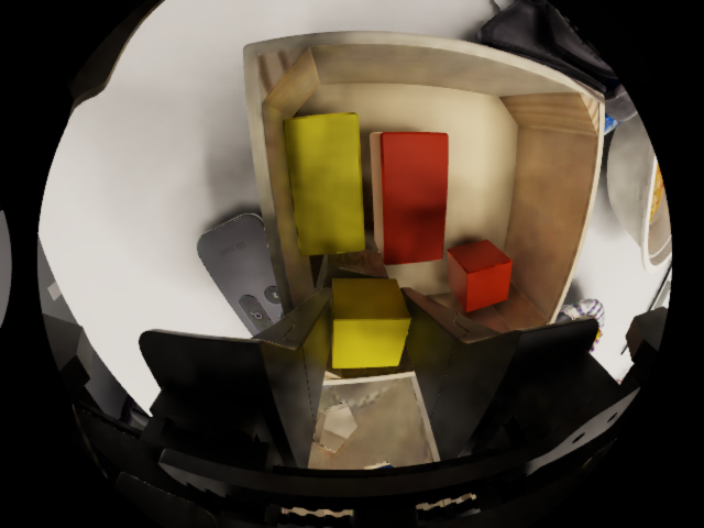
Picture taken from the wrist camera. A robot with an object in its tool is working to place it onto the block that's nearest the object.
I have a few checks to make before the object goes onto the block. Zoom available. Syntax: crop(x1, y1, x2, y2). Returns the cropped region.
crop(250, 230, 430, 410)
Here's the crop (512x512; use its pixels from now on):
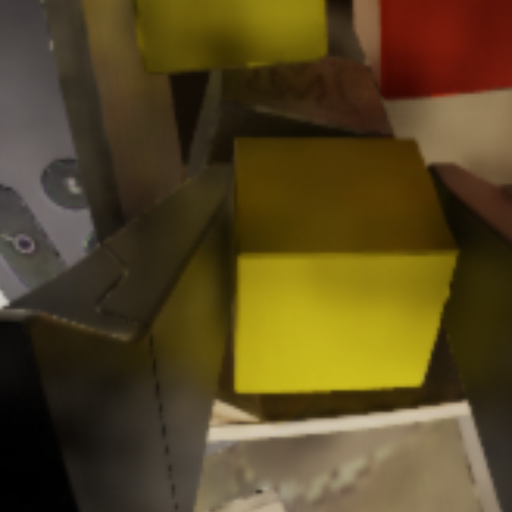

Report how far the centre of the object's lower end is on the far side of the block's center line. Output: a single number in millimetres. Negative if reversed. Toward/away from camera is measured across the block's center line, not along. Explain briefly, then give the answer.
Leading end at (319, 209), block at (286, 192)
Gap along the axis ≈ 1.2 mm
Pushed straight on, it lands at (318, 204)
Its miss has a component of 16.2 px to the far side
Scale that way ≈ 4.76 px/mm
Offset = 16.2 / 4.76 = 3.4 mm
=> 3.4

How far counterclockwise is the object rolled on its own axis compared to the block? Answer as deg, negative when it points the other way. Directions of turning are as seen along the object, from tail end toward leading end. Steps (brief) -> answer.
Across its leading end, its midline runs from (232, 208) to (403, 208)
Matched to the block, that would run from (235, 193) to (398, 222)
So it's rolled about 13° counterclockwise
=> 13

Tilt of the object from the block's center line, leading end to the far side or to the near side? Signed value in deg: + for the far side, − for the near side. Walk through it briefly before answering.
Leading end at (319, 209)
20 mm back along its center line: (334, 294)
If it were straight, that would be at (333, 291)
The difference has a component of 2.8 px to the far side
At about 4.82 px/mm, that's 2.8 / 4.82 = 0.6 mm
Its tail end leans asin(0.6 / 20) = 2° that way, so its leading end points to the near side
=> -2

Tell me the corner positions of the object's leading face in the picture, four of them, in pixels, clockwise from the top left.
(234, 135), (416, 137), (391, 269), (231, 271)

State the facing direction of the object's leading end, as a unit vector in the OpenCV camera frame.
[-0.08, -0.50, 0.86]

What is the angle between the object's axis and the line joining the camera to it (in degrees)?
40 degrees
